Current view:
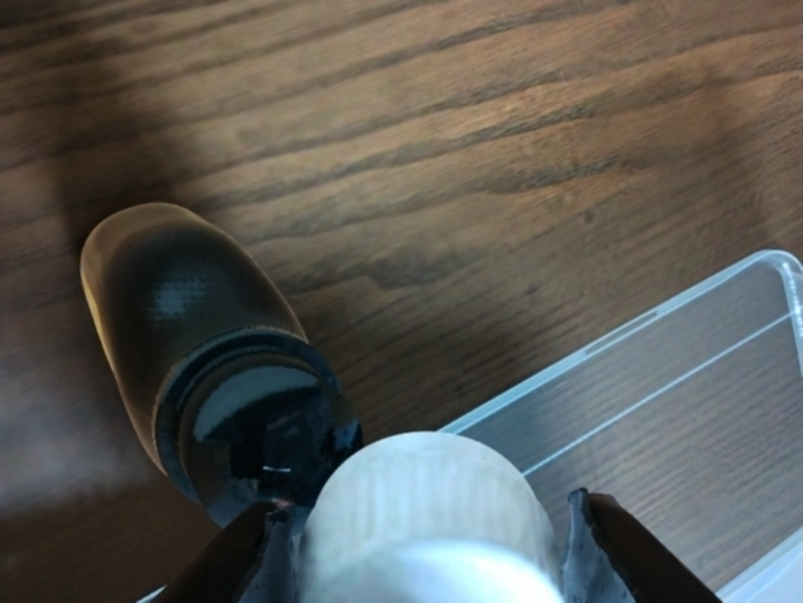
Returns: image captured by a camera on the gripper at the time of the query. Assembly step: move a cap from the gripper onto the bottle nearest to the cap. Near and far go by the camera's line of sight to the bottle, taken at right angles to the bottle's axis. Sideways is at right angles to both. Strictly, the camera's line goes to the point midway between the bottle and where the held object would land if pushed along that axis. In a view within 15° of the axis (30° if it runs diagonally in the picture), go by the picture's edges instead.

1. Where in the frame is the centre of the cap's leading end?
[426, 531]
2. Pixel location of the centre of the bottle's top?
[282, 459]
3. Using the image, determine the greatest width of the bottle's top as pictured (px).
180 px
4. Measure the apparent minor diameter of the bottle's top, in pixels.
154 px
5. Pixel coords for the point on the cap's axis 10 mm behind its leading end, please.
[428, 584]
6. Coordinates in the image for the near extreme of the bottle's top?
[226, 398]
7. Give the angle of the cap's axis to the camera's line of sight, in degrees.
36°
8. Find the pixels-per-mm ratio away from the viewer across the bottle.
6.4
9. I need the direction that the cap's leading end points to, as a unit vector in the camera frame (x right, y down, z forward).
[0.00, -0.34, 0.94]
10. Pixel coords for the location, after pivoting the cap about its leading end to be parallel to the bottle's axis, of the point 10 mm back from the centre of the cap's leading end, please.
[465, 570]
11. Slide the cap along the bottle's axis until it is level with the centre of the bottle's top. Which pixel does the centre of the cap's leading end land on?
[372, 477]
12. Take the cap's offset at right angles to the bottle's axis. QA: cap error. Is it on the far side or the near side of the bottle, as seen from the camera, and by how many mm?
Far side, 12 mm
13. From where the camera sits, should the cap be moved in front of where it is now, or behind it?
in front
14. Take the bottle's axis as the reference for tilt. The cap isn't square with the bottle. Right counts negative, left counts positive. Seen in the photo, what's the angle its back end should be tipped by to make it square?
-24°
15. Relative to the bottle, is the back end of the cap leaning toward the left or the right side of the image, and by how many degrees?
Toward the left side, 24 degrees
